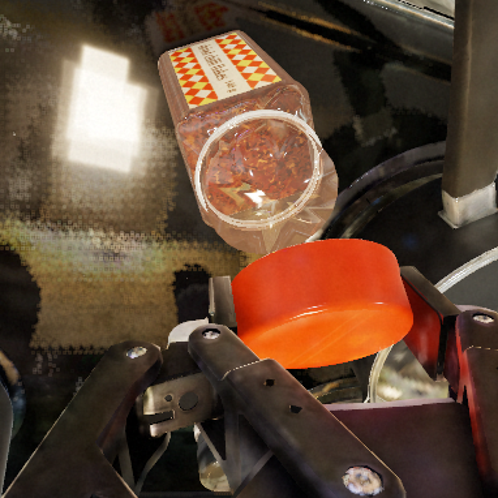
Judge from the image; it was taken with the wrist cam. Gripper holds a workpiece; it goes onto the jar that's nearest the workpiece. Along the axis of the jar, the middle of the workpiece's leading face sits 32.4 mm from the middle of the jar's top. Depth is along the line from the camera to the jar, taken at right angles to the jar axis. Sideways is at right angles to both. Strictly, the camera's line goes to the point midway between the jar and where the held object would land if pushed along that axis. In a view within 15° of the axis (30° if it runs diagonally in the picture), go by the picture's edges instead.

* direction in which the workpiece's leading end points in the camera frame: [-0.10, -0.84, 0.53]
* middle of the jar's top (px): (274, 199)
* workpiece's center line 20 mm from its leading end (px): (323, 337)
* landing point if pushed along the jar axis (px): (284, 230)
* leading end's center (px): (311, 281)
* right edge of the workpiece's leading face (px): (396, 259)
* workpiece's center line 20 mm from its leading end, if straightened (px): (333, 322)
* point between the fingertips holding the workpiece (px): (308, 293)
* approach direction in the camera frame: [-0.19, -0.55, 0.81]
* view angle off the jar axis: 34 deg
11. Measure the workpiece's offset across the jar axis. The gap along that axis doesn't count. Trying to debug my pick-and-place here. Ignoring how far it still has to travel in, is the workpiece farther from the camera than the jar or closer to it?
Farther
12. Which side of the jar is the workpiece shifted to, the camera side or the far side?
The far side, 14.9 mm.
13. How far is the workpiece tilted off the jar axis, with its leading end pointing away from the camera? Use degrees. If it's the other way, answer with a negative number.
-20
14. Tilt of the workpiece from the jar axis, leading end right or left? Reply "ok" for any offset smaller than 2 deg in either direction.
right
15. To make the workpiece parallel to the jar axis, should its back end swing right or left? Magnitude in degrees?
right, 14 deg
